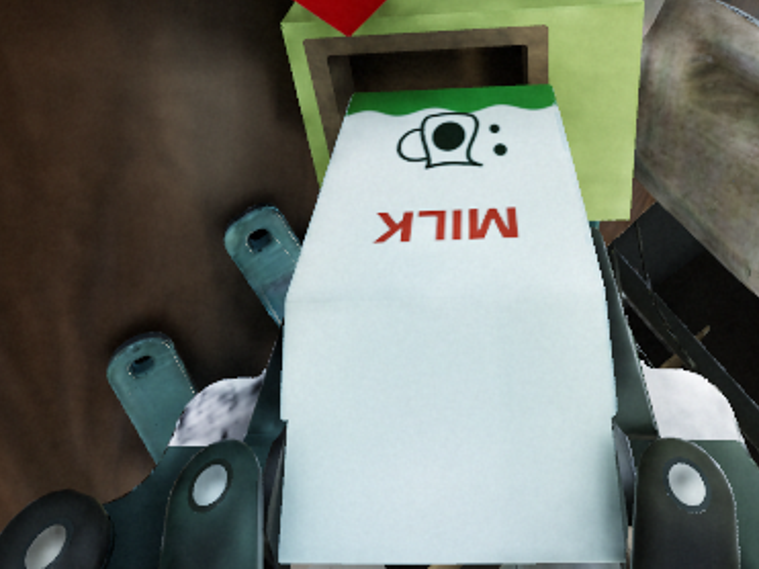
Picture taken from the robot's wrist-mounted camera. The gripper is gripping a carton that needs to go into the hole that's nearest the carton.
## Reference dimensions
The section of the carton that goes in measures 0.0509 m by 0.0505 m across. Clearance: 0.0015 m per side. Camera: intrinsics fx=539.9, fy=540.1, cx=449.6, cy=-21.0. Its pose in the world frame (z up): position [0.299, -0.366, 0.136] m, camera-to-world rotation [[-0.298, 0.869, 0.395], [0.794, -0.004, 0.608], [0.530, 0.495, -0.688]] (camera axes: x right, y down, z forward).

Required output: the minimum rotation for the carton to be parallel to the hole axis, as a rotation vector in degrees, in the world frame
[0, -1, -1]
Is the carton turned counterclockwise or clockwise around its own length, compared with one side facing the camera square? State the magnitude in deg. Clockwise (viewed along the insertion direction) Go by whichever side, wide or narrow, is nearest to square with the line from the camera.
counterclockwise, 5°
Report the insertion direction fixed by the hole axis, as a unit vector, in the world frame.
[0.00, 0.58, -0.81]
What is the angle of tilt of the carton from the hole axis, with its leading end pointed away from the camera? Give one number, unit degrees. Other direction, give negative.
-1
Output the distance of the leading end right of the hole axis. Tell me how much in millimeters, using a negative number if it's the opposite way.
6.8
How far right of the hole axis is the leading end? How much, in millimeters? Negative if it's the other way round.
6.8
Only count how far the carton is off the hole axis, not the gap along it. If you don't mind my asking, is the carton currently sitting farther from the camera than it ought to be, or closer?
farther
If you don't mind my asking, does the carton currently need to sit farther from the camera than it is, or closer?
closer
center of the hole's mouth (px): [435, 131]
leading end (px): [458, 164]
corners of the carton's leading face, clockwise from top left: [351, 91], [552, 81], [552, 228], [379, 233]
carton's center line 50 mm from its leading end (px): [453, 363]
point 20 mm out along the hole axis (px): [430, 184]
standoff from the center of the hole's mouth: 9.9 mm
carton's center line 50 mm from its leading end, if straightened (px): [453, 359]
